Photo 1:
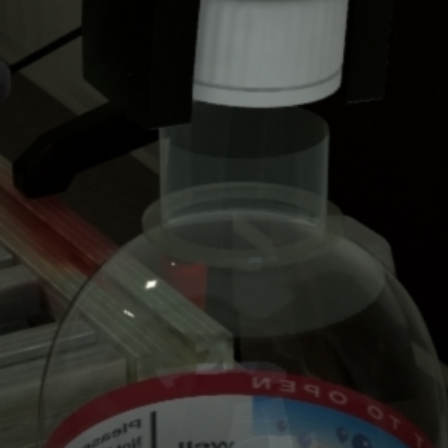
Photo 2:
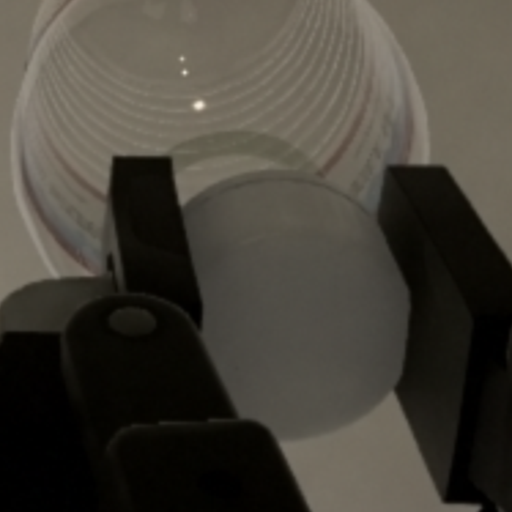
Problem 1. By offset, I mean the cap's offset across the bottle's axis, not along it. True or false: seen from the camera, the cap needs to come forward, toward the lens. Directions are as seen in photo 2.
False
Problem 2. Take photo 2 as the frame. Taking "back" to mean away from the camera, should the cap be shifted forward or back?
back
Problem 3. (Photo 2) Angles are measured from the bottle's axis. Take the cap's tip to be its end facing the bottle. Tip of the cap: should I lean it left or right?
Right.
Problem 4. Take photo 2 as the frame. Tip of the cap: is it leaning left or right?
Left.
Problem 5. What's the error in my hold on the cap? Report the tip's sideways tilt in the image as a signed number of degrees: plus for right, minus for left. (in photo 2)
-2°
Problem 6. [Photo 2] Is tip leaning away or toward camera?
toward
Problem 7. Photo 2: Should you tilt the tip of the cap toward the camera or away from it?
away
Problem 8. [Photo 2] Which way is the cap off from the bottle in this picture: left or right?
right
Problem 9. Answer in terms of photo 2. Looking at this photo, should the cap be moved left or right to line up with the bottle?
It should be moved left.
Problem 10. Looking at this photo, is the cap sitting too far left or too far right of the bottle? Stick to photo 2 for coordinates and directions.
It's sitting too far right.
